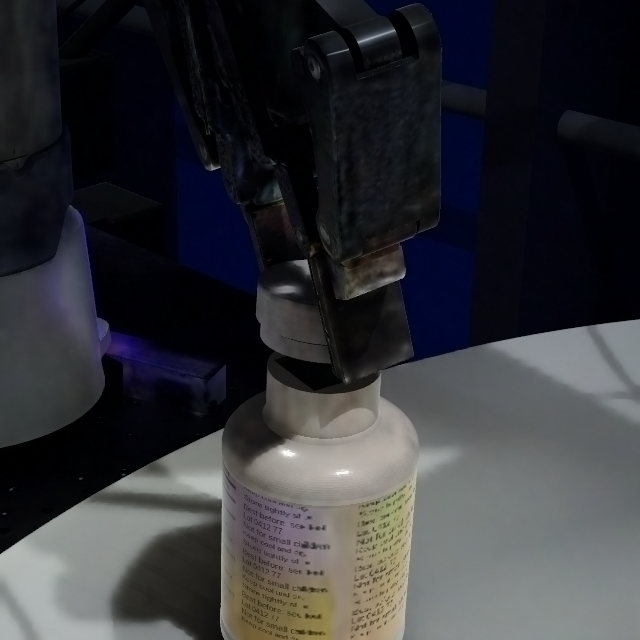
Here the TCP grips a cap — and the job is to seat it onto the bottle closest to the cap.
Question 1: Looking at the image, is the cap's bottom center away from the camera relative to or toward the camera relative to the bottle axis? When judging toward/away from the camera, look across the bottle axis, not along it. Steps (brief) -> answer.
Bottom at x=325, y=337, bottle at x=324, y=365
Gap along the axis ≈ 6.7 mm
Pushed straight on, it lands at x=324, y=358
Its miss has a component of 6.9 px away from the camera
Scale that way ≈ 1.69 px/mm
Offset = 6.9 / 1.69 = 4.1 mm
Final answer: Away

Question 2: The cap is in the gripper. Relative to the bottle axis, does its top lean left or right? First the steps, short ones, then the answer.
Bottom at x=325, y=337
10 mm back along its center line: x=327, y=304
If it were straight, that would be at x=326, y=305
The difference has a component of 1.2 px right
At about 3.62 px/mm, that's 1.2 / 3.62 = 0.3 mm
Its top leans asin(0.3 / 10) = 2° that way, so its bottom points left
Final answer: Right

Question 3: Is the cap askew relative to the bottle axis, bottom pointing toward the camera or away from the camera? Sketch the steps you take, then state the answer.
If it were straight, the cap would be seen about 63° from end-on
It's seen about 68° from end-on
Its top leans 68 - 63 = 5° away from the camera, so its bottom points toward the camera
Final answer: Toward
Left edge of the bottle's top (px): x=266, y=362
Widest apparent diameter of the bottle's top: 114 px
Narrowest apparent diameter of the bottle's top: 54 px
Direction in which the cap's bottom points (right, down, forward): [-0.07, 0.93, 0.37]
